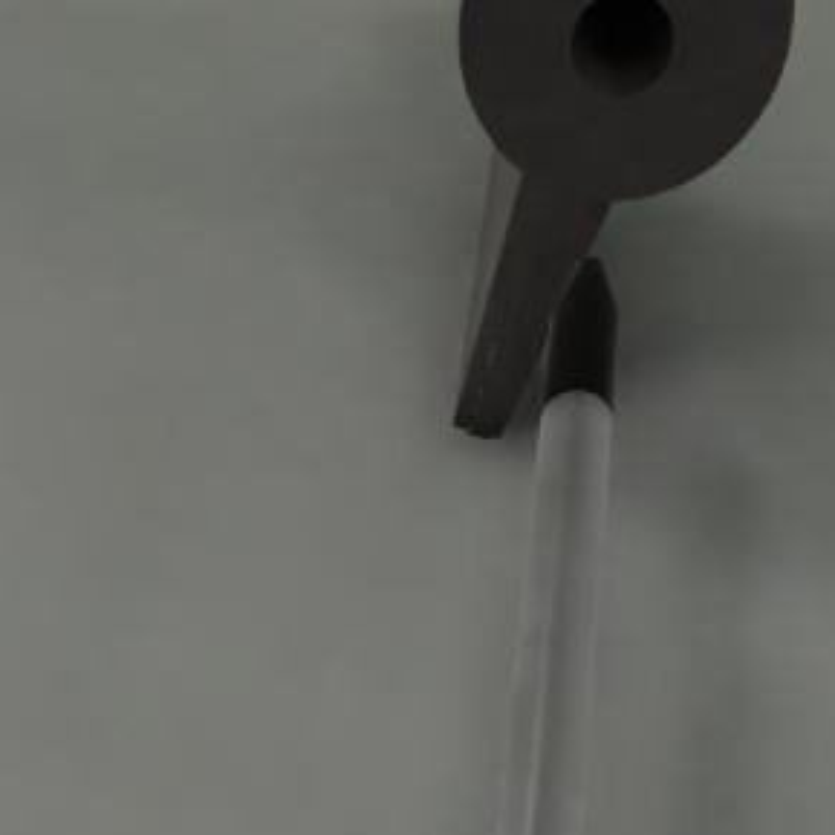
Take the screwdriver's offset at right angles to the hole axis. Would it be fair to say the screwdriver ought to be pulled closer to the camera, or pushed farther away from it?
pulled
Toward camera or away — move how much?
7 mm toward the camera.
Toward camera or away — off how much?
7 mm away from the camera.
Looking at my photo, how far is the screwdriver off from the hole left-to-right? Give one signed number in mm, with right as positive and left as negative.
-1 mm
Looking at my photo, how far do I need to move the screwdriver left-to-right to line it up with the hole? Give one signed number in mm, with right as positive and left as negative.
+1 mm
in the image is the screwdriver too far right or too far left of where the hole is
too far left
